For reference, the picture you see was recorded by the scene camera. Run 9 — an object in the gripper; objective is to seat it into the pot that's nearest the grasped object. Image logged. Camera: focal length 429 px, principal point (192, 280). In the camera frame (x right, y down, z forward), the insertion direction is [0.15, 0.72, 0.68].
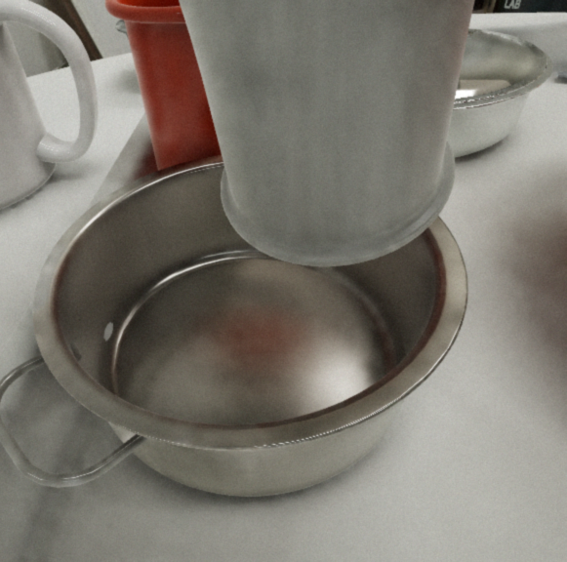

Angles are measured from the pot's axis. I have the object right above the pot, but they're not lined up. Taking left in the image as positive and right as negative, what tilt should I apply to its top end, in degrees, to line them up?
-6°

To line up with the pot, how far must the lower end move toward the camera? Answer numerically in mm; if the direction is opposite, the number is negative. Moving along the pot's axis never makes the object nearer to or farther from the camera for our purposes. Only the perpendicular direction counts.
+4.6

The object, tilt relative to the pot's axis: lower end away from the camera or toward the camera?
Away
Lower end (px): (328, 177)
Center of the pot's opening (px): (233, 250)
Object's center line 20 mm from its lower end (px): (325, 98)
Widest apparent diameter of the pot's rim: 395 px
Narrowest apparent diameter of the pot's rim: 265 px
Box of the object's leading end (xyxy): [223, 104, 452, 268]
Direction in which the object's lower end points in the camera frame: [0.29, 0.51, 0.81]
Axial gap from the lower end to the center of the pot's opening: 15.7 mm
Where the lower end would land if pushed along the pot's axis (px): (324, 235)
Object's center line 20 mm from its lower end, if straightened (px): (335, 81)
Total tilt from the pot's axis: 16°
